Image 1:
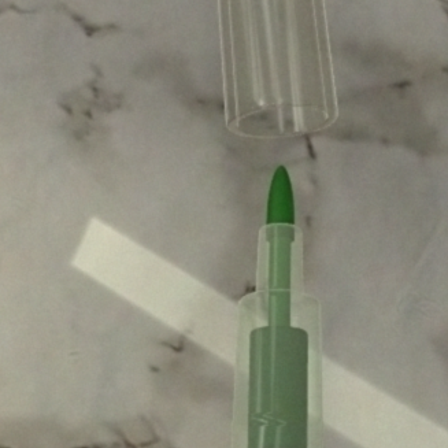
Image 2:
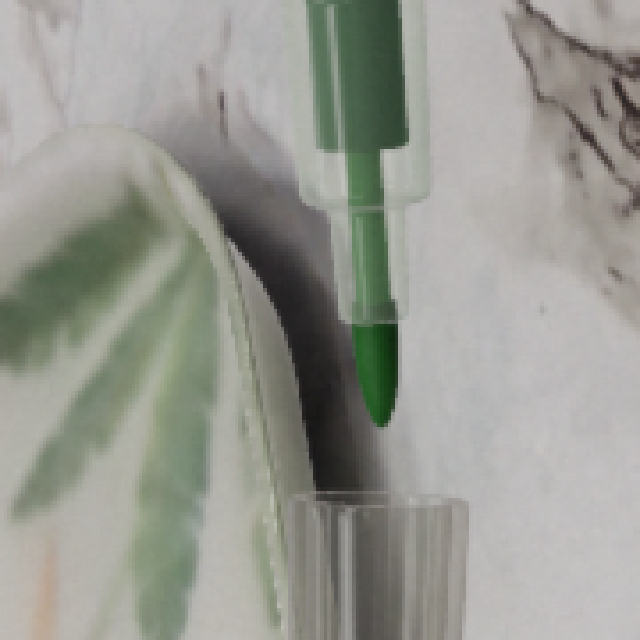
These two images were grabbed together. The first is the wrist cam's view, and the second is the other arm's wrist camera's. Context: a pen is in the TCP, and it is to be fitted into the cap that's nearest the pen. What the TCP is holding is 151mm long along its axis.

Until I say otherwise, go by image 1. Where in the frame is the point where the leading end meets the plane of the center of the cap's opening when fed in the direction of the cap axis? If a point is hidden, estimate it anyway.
(277, 121)
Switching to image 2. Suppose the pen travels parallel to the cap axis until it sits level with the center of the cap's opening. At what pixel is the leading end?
(380, 500)
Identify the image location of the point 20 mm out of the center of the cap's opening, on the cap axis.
(388, 149)
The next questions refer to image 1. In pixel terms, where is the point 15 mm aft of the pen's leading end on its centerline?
(279, 322)
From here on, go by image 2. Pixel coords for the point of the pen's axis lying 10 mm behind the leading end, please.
(370, 253)
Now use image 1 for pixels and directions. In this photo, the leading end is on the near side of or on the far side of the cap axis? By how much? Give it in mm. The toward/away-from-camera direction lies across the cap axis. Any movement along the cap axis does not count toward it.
0 mm
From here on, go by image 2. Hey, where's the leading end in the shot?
(382, 428)
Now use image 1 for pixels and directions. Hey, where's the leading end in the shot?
(281, 165)
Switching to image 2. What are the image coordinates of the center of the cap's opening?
(379, 499)
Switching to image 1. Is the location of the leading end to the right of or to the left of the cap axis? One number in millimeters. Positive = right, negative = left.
0
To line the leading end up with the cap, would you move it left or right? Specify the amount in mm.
0 mm
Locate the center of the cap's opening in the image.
(282, 121)
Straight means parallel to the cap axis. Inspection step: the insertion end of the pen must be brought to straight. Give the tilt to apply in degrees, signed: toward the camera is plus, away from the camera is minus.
7°
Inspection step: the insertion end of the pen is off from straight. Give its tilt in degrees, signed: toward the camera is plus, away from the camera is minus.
-7°
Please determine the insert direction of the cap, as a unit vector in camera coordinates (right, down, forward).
[-0.10, -0.98, 0.16]
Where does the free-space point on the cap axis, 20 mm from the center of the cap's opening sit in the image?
(303, 333)
